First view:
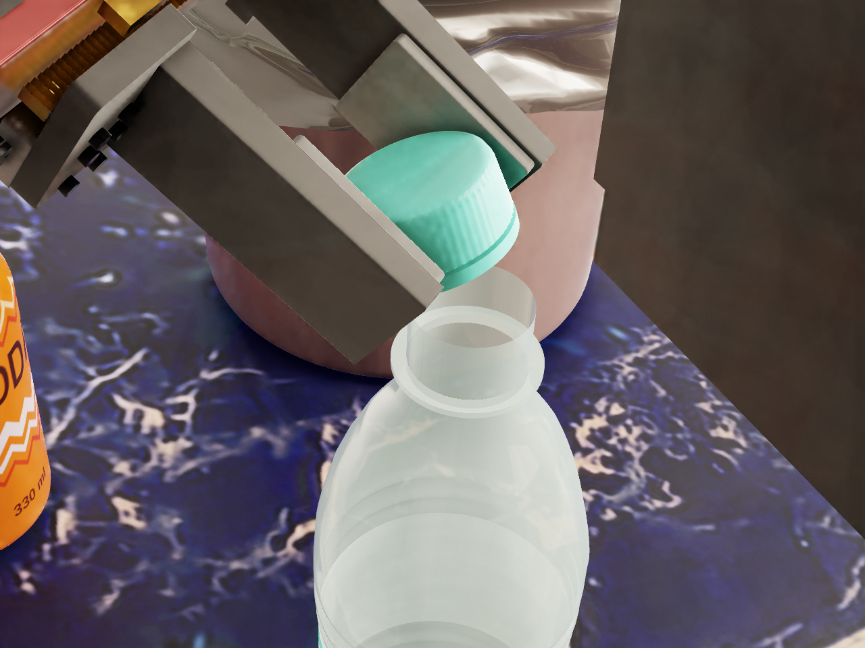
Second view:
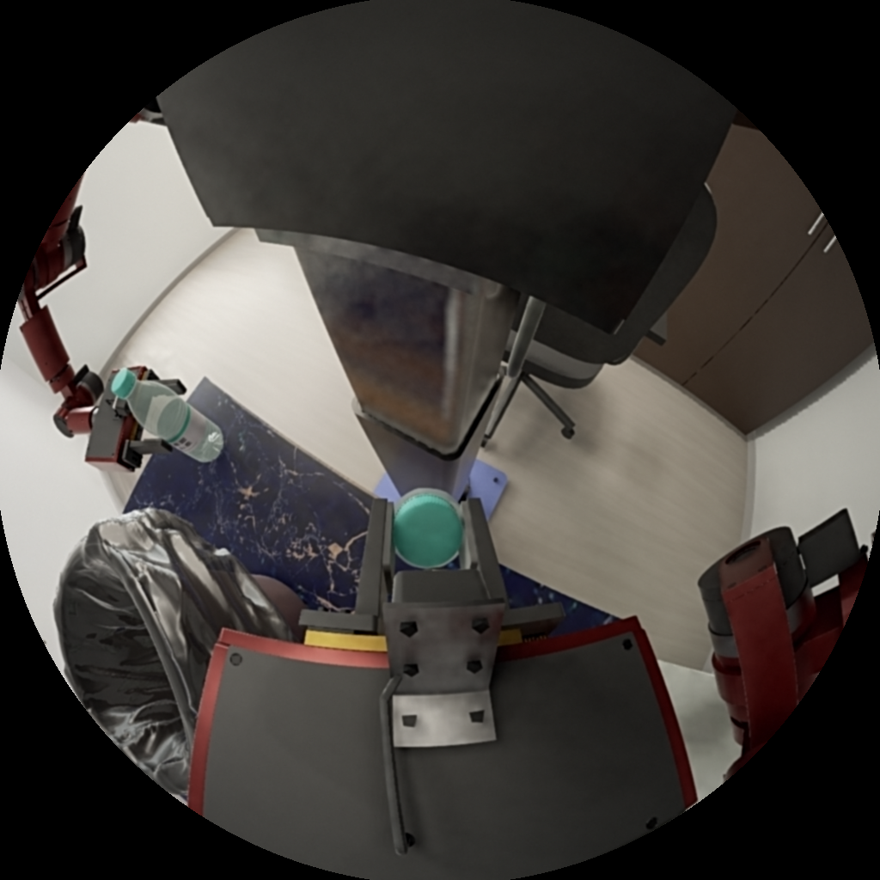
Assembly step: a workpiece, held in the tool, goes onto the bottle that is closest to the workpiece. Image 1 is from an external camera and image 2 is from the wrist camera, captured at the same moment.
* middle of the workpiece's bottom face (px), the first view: (437,245)
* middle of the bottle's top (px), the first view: (467,355)
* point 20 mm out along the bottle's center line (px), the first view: (474,283)
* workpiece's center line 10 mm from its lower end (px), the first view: (421,203)
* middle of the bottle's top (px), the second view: (423,518)
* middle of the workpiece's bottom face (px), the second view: (426,526)
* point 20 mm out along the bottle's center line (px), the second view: (422,514)
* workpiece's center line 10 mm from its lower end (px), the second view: (427,531)
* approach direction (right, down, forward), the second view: [-0.01, 0.38, 0.93]
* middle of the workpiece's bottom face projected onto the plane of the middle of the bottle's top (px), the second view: (428,531)
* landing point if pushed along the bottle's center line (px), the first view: (430,349)
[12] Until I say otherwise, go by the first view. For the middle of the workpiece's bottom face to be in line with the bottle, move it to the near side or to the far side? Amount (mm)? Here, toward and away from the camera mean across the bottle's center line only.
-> 1.0 mm to the near side
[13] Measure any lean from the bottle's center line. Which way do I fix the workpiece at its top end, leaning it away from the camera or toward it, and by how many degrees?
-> Toward the camera, 6°
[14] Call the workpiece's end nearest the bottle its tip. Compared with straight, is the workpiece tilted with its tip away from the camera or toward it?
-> It's tilted with its tip toward the camera.
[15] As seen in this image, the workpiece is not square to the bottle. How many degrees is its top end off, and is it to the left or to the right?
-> 21 degrees, to the left
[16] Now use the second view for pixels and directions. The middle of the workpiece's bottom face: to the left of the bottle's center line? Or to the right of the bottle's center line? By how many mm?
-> 2.7 mm right
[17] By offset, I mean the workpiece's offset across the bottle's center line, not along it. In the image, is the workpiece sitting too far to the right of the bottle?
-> Yes
